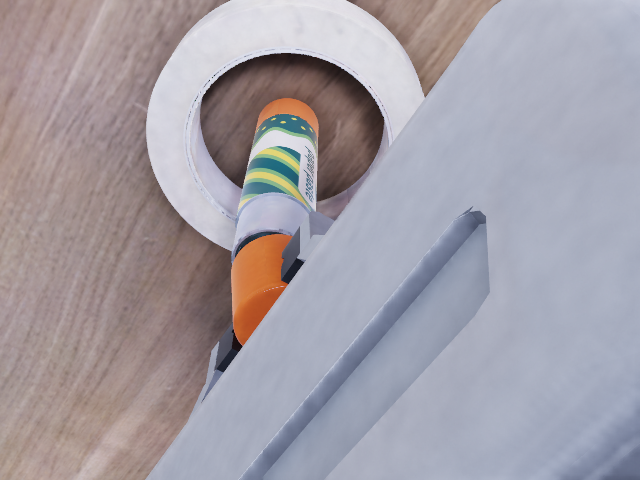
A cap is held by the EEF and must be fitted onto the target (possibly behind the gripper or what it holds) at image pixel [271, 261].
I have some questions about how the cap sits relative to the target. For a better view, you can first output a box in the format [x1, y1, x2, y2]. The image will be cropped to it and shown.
[190, 210, 380, 400]
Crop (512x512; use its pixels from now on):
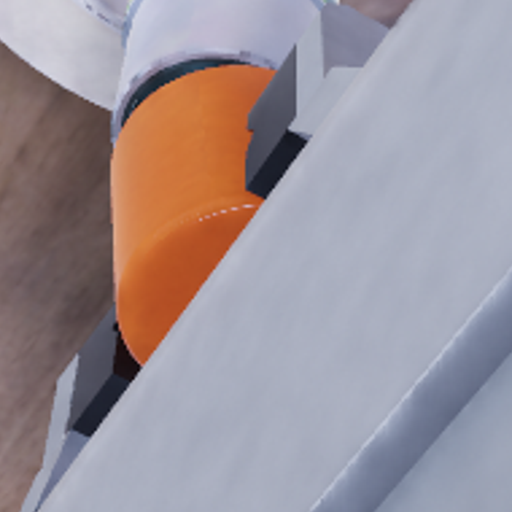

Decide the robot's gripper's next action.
Tilt the cap's back end 8° left and 4° farther from the camera, pivoting on its leading end. Shift the cap 1.9 mm left and 0.7 mm farther from the camera. Then guide it straight on.

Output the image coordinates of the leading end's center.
(232, 167)

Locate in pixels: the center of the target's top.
(218, 138)

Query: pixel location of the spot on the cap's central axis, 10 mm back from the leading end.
(239, 221)

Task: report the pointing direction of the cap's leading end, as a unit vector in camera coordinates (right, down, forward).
[-0.13, -0.53, 0.84]

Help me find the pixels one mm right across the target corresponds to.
8.8

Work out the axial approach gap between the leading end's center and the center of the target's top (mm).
5.8 mm

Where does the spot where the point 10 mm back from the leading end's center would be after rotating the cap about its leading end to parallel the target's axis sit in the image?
(226, 225)

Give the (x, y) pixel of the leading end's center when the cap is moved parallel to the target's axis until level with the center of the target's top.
(236, 135)
